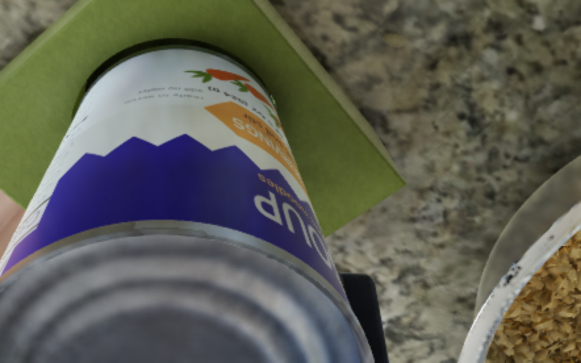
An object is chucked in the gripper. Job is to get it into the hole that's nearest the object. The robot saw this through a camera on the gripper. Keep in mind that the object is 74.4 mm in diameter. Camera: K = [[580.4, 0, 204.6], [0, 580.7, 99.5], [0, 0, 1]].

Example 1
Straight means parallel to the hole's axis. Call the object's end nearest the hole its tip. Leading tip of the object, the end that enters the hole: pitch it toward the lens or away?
Toward the lens
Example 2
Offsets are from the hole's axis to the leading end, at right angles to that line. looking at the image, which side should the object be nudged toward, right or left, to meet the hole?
left
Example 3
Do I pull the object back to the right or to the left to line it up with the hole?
left
